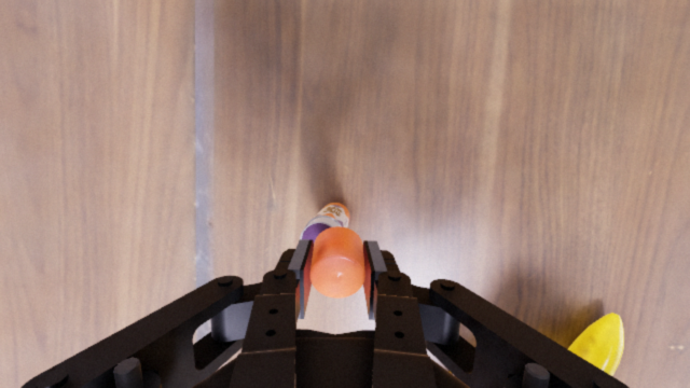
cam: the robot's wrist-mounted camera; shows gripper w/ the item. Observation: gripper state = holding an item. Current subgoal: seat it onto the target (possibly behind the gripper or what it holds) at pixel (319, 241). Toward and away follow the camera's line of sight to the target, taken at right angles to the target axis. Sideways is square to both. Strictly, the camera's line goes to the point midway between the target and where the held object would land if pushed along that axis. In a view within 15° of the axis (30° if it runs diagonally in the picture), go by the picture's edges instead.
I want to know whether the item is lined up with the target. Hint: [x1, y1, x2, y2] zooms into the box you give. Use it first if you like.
[280, 170, 420, 310]
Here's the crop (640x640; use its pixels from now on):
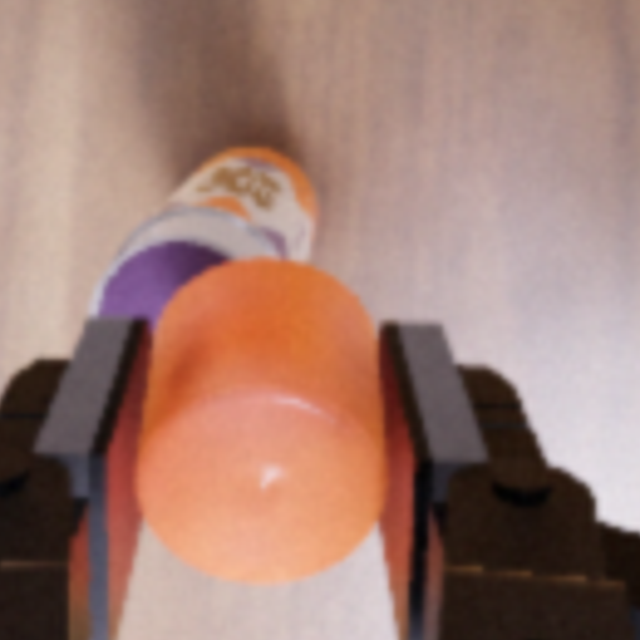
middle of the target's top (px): [179, 326]
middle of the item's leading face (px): [265, 354]
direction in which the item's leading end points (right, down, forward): [0.00, -0.41, 0.91]
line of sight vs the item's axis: 34.4°
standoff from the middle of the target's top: 18.1 mm
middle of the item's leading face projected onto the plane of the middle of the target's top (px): [278, 319]
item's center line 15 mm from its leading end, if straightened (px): [253, 391]
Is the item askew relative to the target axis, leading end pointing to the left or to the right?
left
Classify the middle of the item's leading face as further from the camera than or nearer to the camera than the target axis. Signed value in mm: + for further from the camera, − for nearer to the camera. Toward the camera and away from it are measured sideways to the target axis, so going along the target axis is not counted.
-6.9
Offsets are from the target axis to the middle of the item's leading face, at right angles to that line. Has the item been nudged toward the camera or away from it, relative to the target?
Toward it
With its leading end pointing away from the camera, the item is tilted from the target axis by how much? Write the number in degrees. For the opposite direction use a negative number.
-15.9
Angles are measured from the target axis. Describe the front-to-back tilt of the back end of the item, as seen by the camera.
Leaning away from the camera
